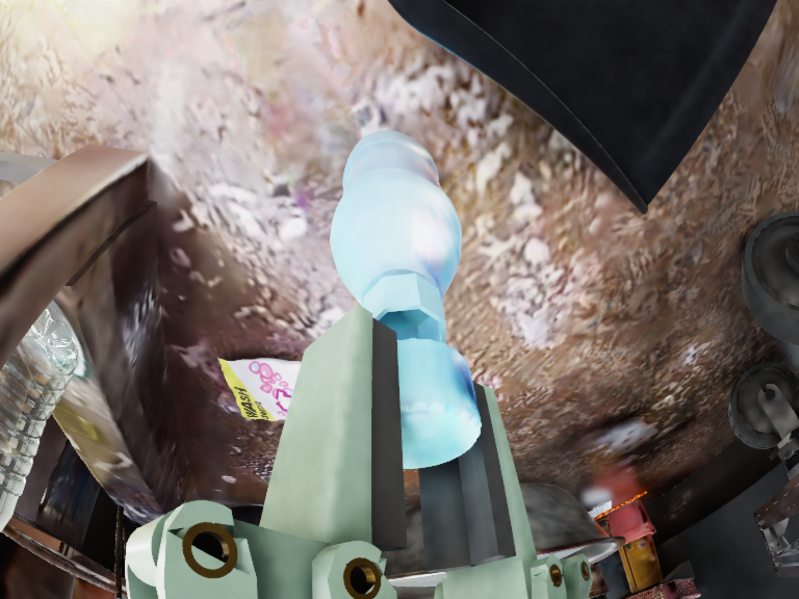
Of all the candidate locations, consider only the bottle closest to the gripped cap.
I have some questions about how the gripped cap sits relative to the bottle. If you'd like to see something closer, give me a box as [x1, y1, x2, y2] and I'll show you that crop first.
[270, 220, 550, 500]
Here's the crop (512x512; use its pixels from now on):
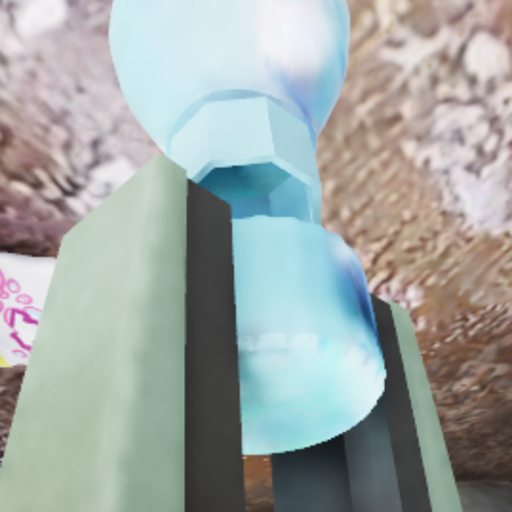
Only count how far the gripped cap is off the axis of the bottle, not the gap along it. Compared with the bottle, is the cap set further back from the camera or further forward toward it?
Further forward
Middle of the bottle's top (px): (247, 214)
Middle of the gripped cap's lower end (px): (255, 290)
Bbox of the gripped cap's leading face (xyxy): [146, 213, 362, 349]
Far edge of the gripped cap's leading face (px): (261, 348)
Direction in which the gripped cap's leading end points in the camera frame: [-0.06, -0.64, 0.77]
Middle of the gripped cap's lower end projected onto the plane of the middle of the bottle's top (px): (246, 202)
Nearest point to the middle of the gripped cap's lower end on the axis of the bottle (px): (256, 301)
